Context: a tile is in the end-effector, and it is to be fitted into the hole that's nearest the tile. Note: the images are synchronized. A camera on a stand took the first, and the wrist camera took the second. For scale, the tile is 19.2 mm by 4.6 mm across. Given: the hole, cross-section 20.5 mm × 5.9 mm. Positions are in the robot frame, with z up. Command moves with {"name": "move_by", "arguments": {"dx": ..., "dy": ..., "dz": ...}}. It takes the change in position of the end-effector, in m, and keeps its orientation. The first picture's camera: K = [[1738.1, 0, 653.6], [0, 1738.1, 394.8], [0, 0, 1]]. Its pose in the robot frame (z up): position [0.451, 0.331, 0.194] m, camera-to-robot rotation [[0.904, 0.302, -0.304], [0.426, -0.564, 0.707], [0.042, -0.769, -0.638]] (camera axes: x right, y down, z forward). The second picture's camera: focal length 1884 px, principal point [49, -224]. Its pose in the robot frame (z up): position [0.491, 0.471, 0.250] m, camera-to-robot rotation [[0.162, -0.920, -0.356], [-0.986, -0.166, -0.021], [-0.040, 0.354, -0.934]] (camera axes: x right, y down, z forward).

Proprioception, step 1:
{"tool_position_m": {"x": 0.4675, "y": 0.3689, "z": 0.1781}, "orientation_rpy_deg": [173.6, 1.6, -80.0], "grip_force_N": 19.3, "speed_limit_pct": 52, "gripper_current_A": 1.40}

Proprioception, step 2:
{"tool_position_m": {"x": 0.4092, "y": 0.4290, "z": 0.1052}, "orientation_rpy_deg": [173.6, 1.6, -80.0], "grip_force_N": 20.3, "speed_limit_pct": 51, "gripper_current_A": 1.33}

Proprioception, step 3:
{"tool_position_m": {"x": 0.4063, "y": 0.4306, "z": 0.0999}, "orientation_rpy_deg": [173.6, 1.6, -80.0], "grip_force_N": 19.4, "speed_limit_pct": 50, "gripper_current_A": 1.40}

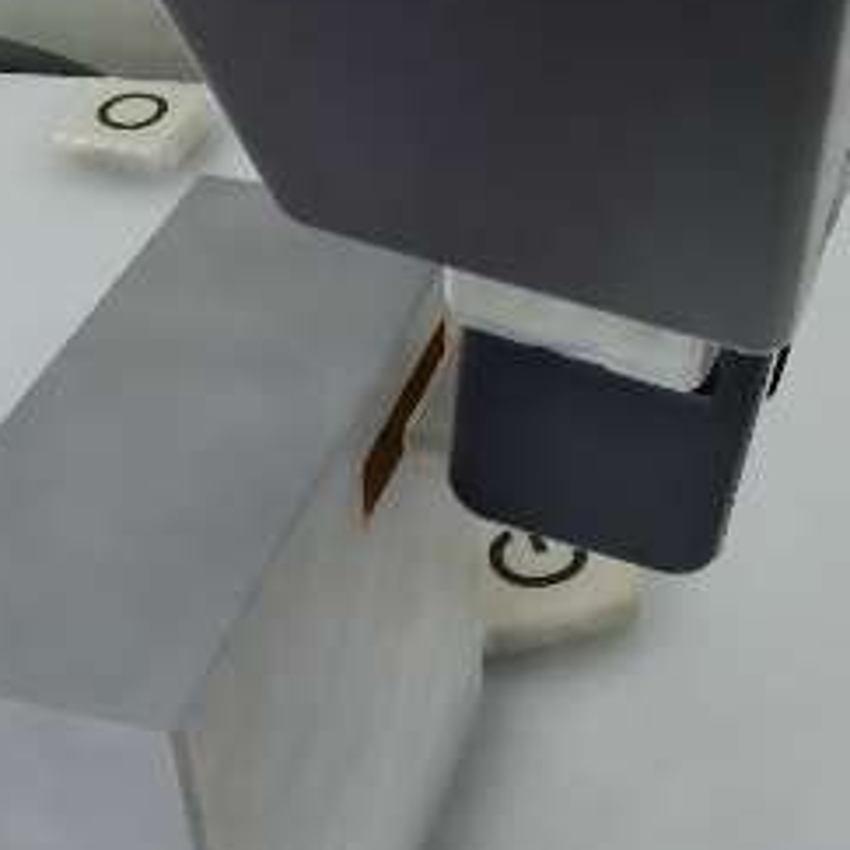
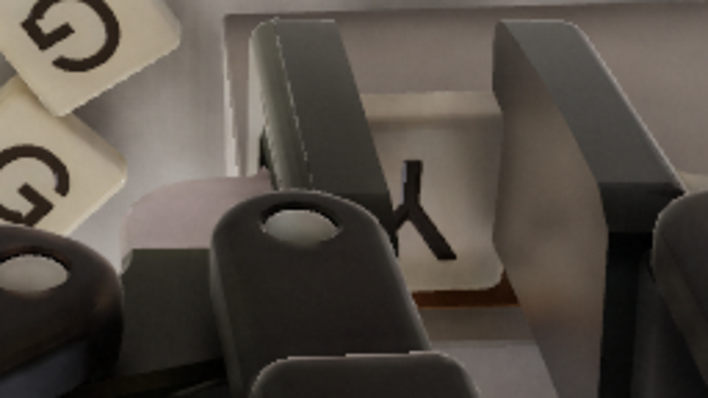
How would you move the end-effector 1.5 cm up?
{"name": "move_by", "arguments": {"dx": 0.0000, "dy": 0.0000, "dz": 0.0150}}
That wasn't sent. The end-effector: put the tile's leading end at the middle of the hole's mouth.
{"name": "move_by", "arguments": {"dx": -0.0007, "dy": -0.0045, "dz": -0.0012}}
